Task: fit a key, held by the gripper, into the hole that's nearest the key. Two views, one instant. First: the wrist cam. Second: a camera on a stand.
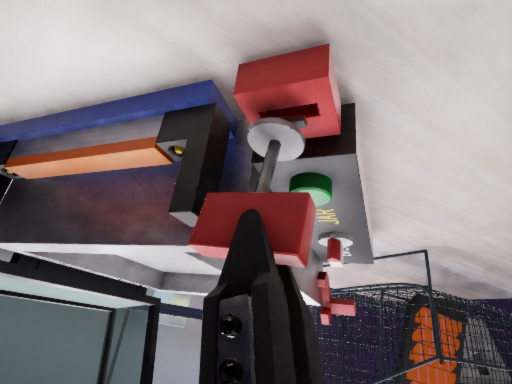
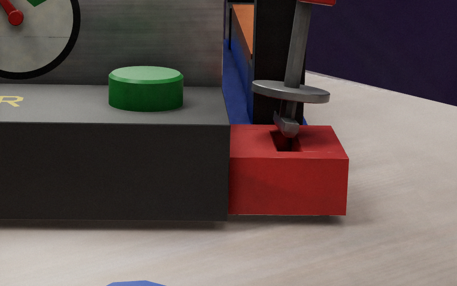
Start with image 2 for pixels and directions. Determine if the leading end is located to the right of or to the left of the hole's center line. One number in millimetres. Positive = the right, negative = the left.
-0.5
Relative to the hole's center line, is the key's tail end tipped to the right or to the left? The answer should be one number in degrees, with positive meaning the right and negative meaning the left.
+6
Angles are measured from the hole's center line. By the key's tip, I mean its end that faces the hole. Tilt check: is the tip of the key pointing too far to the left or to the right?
left
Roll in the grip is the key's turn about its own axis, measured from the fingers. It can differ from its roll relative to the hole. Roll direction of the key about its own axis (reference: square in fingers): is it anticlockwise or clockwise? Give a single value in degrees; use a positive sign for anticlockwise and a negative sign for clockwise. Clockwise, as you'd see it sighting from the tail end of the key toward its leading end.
-6
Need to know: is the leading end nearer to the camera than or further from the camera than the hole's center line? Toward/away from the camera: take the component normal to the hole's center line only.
further
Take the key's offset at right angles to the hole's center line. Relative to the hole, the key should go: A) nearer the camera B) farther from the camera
A
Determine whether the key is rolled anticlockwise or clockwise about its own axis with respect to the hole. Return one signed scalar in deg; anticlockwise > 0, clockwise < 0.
+2
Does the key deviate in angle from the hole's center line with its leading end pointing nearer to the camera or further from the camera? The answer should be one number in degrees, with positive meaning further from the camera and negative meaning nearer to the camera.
-6
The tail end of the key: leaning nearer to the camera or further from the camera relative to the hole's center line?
further
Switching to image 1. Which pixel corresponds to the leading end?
(282, 119)
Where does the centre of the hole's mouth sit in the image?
(289, 114)
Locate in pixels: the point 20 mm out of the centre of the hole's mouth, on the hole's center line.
(285, 150)
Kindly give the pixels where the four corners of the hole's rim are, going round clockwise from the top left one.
(259, 113), (316, 103), (319, 115), (264, 123)
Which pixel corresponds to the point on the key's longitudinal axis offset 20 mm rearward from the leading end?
(272, 152)
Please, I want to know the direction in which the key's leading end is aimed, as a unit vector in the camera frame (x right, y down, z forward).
[0.24, -0.84, 0.49]
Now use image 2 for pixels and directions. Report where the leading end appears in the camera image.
(284, 131)
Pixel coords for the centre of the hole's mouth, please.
(285, 140)
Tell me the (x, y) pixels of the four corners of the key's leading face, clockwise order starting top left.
(272, 124), (285, 126), (296, 138), (282, 137)
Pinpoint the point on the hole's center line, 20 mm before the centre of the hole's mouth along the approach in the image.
(288, 80)
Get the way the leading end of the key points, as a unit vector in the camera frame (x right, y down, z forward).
[-0.15, 0.98, 0.17]
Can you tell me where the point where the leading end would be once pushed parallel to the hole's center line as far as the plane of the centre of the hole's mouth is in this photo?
(284, 137)
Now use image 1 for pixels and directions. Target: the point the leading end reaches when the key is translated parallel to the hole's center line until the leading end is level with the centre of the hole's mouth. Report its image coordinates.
(282, 115)
